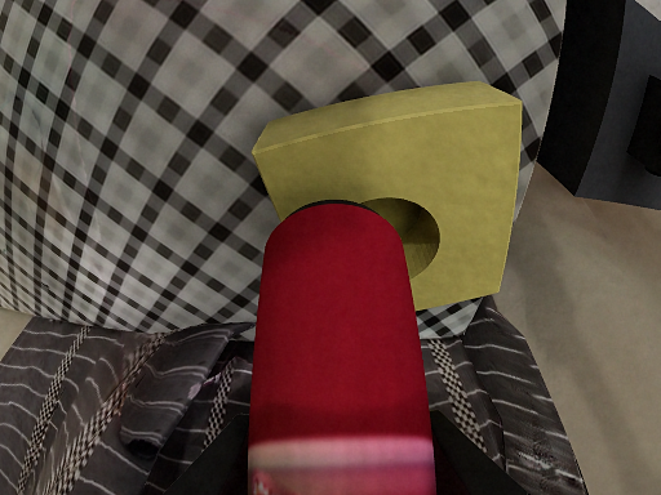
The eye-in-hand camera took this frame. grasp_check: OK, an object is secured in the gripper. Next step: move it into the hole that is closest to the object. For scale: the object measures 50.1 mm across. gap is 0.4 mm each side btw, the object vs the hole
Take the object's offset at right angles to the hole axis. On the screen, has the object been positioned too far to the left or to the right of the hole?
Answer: It has been positioned too far to the left.
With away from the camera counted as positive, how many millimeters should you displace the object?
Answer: 13.2 mm
